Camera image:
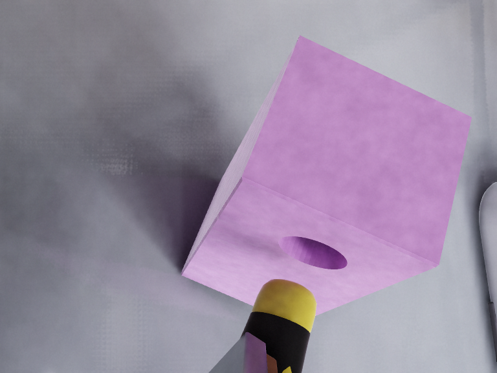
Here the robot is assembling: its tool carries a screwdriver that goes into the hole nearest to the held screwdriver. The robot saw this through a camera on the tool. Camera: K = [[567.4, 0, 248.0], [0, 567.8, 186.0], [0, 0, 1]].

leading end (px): (292, 284)
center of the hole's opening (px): (312, 253)
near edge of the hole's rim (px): (316, 240)
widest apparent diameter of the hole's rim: 72 px
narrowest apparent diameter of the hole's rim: 25 px
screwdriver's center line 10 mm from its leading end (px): (279, 327)
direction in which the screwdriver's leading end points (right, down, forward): [0.33, -0.85, 0.41]
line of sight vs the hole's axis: 70°
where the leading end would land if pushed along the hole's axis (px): (300, 261)
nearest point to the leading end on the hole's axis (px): (304, 278)
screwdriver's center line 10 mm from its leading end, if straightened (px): (278, 327)
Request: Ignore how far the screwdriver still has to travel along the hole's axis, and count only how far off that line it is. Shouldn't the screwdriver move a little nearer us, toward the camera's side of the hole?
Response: Yes
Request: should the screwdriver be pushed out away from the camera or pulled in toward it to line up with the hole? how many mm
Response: pulled in toward the camera, 7 mm
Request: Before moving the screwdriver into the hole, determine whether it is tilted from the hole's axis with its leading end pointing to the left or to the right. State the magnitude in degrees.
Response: left, 1°
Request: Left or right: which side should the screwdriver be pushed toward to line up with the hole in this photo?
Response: right
